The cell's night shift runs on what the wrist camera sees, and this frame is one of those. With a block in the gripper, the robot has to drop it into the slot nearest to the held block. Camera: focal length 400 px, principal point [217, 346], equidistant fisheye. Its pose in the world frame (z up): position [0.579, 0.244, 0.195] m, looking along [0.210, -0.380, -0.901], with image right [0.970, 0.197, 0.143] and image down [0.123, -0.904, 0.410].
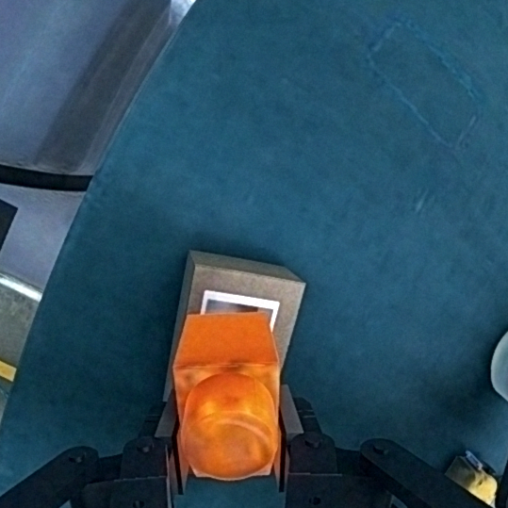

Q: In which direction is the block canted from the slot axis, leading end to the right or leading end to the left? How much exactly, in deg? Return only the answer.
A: right, 9°
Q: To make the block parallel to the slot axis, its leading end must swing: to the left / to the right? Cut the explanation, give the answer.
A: left
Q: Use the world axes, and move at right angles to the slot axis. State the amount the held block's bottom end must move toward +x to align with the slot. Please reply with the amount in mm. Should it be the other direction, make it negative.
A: +4.2
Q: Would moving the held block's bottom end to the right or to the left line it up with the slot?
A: right
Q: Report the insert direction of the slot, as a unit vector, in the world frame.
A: [0.00, 0.00, -1.00]
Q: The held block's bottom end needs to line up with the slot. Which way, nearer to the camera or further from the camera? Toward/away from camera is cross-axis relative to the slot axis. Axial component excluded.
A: further
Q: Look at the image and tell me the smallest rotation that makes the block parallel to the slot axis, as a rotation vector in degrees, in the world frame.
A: [-2, 9, 0]
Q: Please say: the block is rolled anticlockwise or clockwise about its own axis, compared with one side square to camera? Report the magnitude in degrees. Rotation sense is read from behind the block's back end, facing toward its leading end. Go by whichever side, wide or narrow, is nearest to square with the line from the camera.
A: anticlockwise, 2°
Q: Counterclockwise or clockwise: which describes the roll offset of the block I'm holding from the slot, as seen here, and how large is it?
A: Counterclockwise, 14°.
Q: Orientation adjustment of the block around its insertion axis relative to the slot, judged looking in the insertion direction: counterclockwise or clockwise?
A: clockwise
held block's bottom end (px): [230, 385]
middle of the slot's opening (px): [226, 367]
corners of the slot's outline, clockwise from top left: [207, 298], [274, 309], [243, 424], [183, 419]
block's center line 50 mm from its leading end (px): [229, 470]
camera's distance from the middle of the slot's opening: 18.6 cm
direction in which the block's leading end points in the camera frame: [0.03, -0.42, 0.91]
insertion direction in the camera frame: [-0.14, -0.41, 0.90]
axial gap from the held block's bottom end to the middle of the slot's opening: 26.6 mm
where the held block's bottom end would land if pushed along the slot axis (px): [220, 356]
